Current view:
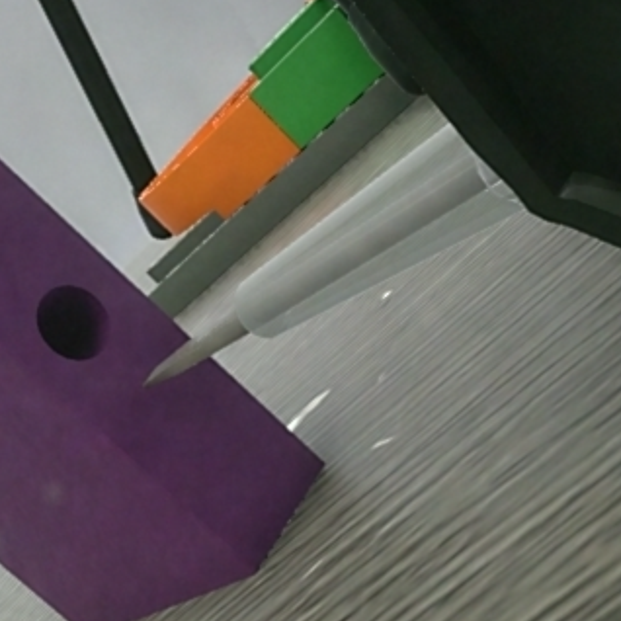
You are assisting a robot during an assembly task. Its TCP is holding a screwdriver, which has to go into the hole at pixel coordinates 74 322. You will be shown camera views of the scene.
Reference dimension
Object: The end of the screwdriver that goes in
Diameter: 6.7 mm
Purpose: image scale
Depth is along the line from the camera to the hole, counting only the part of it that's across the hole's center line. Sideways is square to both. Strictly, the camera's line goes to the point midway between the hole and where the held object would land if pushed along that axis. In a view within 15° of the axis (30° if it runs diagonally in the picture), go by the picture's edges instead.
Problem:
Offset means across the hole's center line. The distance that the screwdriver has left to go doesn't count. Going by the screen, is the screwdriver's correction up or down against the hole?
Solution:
The correction is up on the screen.
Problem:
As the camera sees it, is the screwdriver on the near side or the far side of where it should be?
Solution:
the far side
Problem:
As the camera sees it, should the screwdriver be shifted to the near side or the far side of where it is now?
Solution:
the near side
